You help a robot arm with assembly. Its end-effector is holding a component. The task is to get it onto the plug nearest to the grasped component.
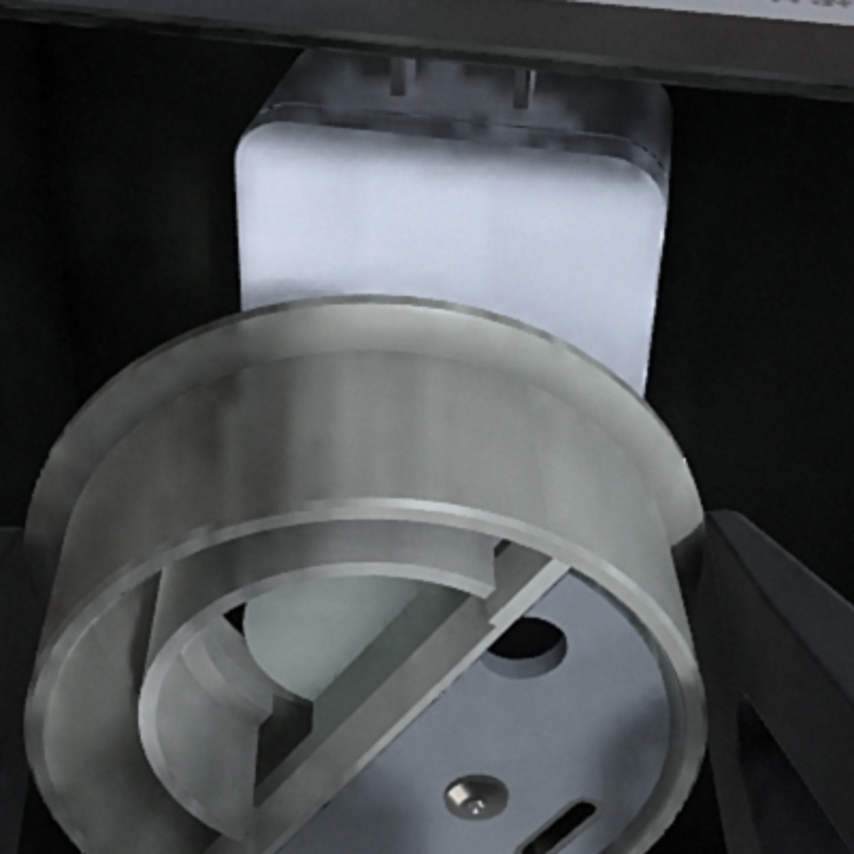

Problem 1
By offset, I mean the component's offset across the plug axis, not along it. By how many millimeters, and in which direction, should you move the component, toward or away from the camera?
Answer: 2.2 mm away from the camera

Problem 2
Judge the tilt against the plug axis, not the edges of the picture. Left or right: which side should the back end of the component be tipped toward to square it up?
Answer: Left
